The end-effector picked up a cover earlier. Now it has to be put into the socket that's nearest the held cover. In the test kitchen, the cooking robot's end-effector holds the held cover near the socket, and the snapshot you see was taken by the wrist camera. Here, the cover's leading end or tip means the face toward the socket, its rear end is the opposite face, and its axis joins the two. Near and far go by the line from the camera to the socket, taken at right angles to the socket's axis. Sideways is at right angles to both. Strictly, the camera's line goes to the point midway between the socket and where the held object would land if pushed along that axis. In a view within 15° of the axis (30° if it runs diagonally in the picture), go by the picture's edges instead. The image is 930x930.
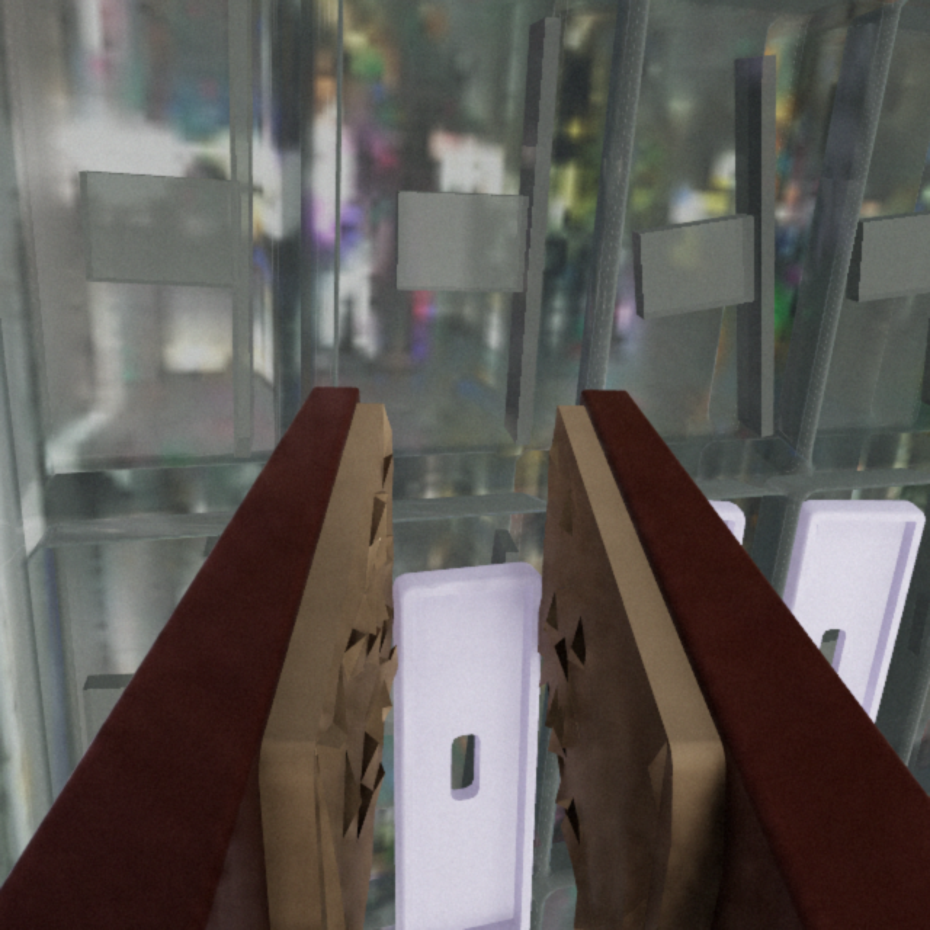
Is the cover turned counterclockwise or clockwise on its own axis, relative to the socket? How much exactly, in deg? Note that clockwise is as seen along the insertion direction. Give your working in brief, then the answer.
Across its leading end, its midline runs from [392, 768] to [524, 746]
Matched to the socket, that would run from [392, 766] to [524, 748]
So it's rolled about 1° counterclockwise
Answer: 1° counterclockwise

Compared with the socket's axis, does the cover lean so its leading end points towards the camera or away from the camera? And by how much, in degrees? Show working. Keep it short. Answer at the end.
If it were straight, the cover would be seen about 42° from end-on
It's seen about 37° from end-on
Its rear end leans 42 - 37 = 5° towards the camera, so its leading end points away from the camera
Answer: 5° away

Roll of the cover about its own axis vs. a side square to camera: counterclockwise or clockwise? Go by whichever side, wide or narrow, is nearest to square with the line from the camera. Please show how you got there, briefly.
Across its leading end, its midline runs from [392, 768] to [524, 746]
Square to the camera, that would run from [398, 791] to [520, 723]
So it's rolled about 23° clockwise
Answer: Clockwise
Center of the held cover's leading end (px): [460, 757]
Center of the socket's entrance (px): [446, 726]
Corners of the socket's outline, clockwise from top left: [334, 528], [574, 510], [533, 880], [329, 924]
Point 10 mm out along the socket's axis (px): [482, 798]
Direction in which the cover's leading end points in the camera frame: [-0.29, -0.26, 0.92]
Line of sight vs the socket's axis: 40°
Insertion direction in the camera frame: [-0.31, -0.33, 0.89]
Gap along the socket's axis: 4.3 mm
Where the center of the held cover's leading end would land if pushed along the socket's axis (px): [445, 728]
